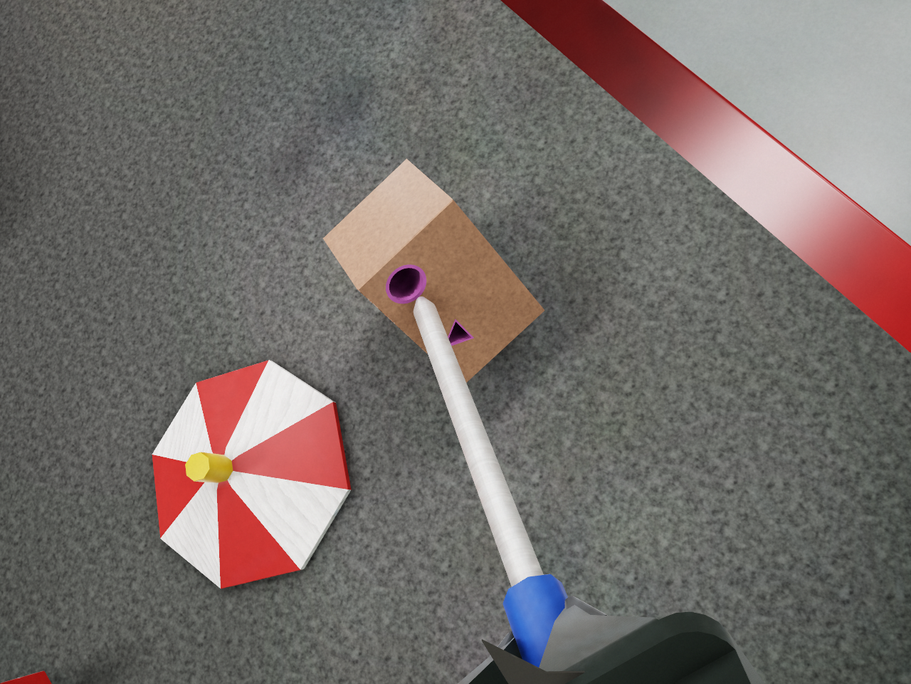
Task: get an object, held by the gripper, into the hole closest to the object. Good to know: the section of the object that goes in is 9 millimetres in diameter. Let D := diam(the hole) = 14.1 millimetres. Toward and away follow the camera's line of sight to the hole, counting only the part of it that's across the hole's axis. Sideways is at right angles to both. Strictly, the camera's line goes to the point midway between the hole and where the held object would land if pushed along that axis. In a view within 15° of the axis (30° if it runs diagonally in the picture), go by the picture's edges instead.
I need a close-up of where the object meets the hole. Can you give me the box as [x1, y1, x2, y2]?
[360, 230, 480, 350]
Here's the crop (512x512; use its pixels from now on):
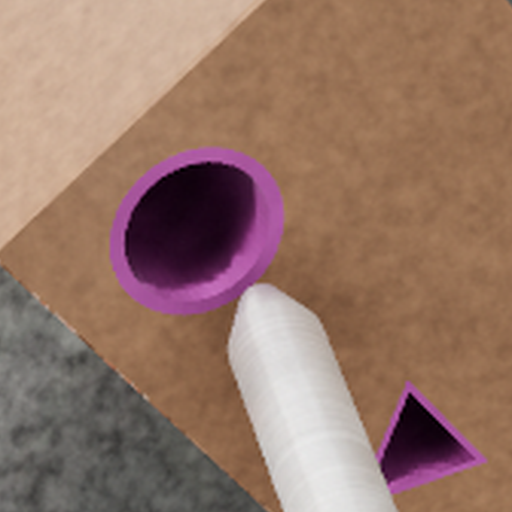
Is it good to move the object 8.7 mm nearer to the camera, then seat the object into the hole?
No. Tilt the object's tail end 11° to the right, pivoting on its leading end. Then make that move, and push it straight in.
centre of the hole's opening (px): [197, 232]
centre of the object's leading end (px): [259, 300]
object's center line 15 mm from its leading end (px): [296, 396]
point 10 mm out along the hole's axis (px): [237, 282]
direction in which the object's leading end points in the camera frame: [-0.25, -0.61, 0.75]
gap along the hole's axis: 2.1 mm
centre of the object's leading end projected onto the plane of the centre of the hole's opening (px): [251, 289]
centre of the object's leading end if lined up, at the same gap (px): [206, 242]
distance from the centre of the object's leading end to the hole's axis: 8.7 mm
